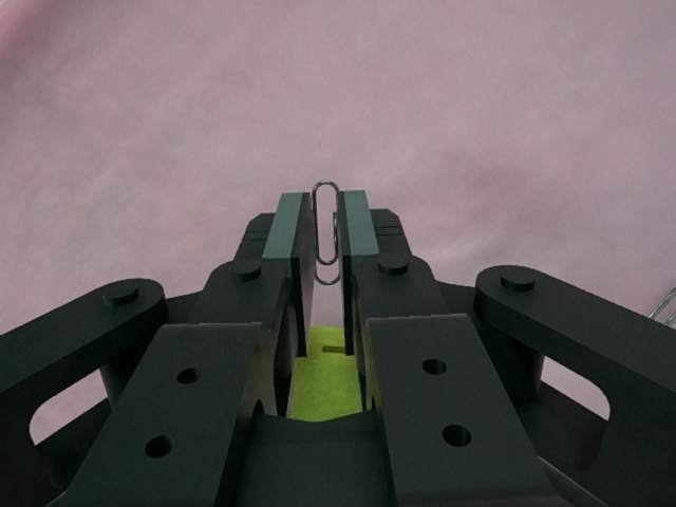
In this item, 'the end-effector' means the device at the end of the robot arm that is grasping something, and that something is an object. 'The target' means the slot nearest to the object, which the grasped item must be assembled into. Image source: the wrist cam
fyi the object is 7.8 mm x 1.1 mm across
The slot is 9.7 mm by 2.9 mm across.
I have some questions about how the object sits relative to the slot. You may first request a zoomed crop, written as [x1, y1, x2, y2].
[230, 180, 450, 400]
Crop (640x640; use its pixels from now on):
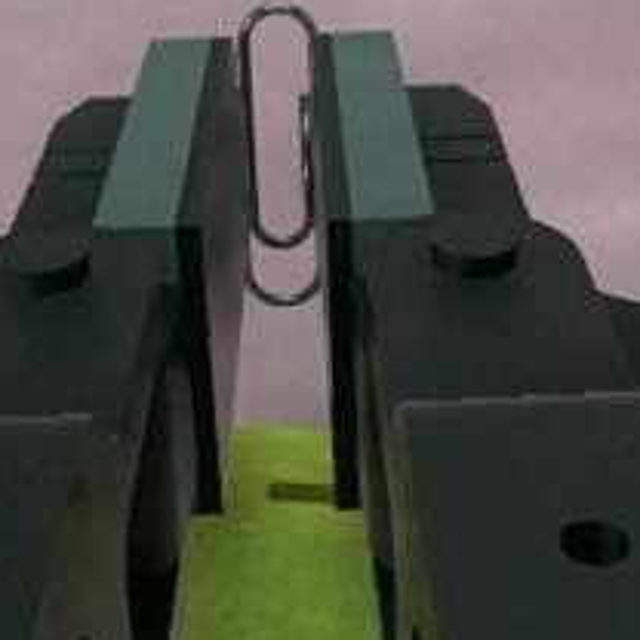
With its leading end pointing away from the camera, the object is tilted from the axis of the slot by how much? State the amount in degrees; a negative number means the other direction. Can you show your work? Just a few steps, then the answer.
If it were straight, the object would be seen about 60° from end-on
It's seen about 63° from end-on
Its rear end leans 63 - 60 = 3° further from the camera, so its leading end points nearer to the camera
Answer: -3
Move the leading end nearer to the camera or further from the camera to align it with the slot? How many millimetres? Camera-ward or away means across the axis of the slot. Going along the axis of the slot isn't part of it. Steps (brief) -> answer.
Leading end at (285, 306), slot at (318, 493)
Gap along the axis ≈ 16.0 mm
Pushed straight in, it lands at (292, 452)
Its miss has a component of 42.7 px further from the camera
Scale that way ≈ 6.38 px/mm
Offset = 42.7 / 6.38 = 6.7 mm
Answer: nearer, 6.7 mm
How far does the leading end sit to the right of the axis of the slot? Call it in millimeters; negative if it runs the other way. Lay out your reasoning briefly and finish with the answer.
Leading end at (285, 306), slot at (318, 493)
Gap along the axis ≈ 16.0 mm
Pushed straight in, it lands at (292, 452)
Its miss has a component of 24.3 px to the left
Scale that way ≈ 10.69 px/mm
Offset = 24.3 / 10.69 = 2.3 mm
Answer: -2.3
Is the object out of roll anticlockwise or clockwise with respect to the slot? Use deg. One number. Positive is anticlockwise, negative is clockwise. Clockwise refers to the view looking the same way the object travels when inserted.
9
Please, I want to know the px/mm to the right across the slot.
10.9
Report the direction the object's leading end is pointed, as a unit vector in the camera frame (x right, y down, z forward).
[0.03, 0.92, 0.39]
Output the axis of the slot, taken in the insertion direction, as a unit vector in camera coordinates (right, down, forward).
[0.03, 0.90, 0.44]
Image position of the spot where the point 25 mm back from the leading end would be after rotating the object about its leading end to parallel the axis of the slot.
(274, 46)
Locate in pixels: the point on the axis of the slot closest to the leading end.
(313, 343)
